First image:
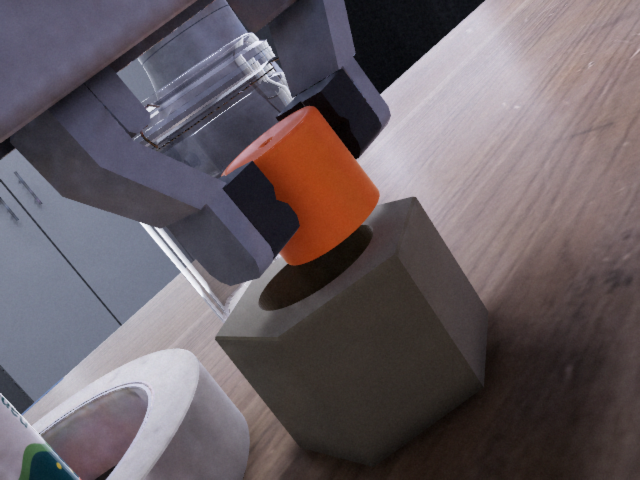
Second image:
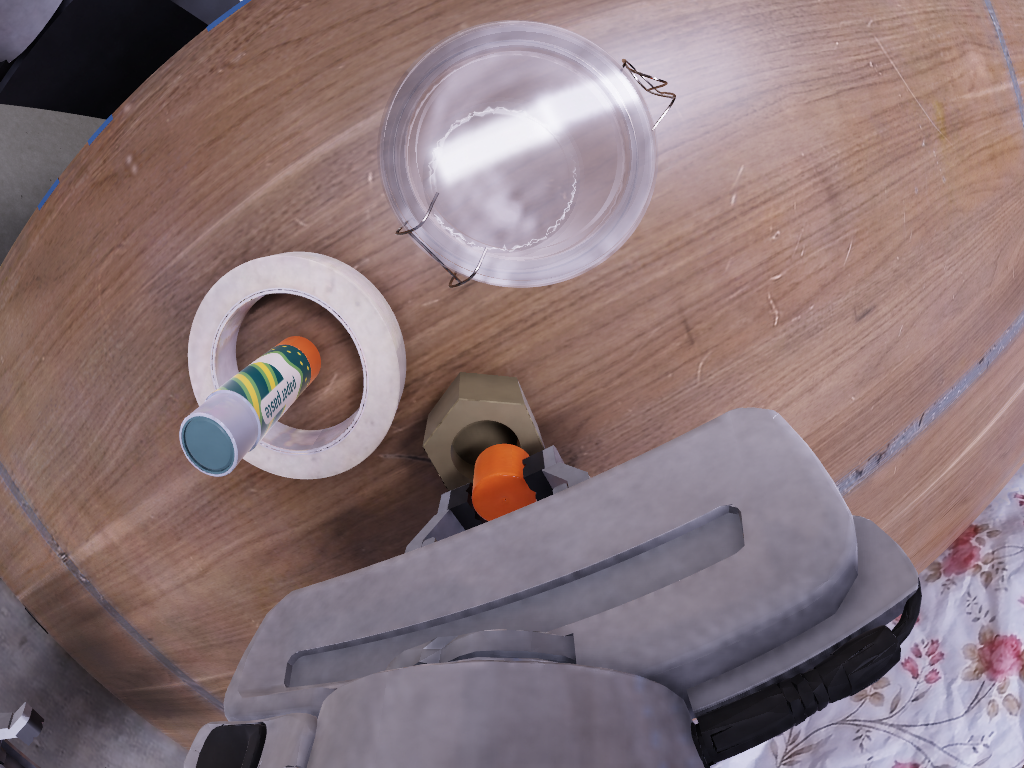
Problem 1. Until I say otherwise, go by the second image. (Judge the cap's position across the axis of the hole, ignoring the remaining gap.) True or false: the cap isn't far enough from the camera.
False

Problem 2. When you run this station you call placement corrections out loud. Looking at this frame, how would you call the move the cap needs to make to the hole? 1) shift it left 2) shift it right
1

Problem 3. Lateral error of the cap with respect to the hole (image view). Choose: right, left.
Right

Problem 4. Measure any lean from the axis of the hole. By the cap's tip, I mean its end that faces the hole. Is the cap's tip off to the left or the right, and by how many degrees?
The right, 4°

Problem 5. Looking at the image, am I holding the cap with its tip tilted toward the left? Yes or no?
No

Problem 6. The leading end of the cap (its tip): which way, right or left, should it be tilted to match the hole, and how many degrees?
Left, 4°
